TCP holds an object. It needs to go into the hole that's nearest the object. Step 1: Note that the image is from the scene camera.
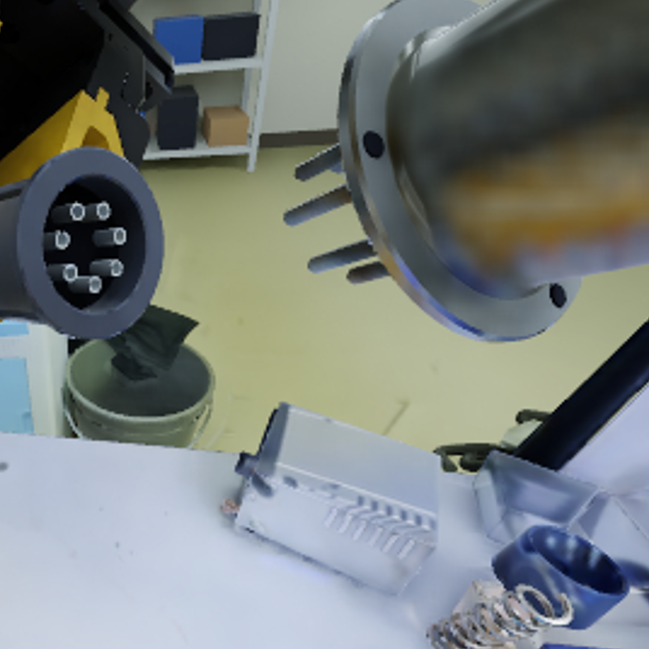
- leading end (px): (331,222)
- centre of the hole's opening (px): (99,245)
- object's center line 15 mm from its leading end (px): (502,154)
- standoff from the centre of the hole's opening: 34.5 mm
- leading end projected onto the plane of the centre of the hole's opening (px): (109,242)
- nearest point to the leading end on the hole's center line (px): (319,227)
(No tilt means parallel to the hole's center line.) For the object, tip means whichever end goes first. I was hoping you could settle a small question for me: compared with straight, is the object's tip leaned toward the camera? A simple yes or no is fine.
No
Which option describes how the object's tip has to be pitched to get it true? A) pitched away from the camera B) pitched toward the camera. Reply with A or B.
B
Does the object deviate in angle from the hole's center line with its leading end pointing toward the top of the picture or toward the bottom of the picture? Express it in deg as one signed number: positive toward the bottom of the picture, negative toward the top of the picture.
+15
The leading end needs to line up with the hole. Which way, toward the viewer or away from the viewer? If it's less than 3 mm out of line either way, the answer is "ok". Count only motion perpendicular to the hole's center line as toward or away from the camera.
ok
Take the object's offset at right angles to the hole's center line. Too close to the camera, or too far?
Too far.
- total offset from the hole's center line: 2.2 mm
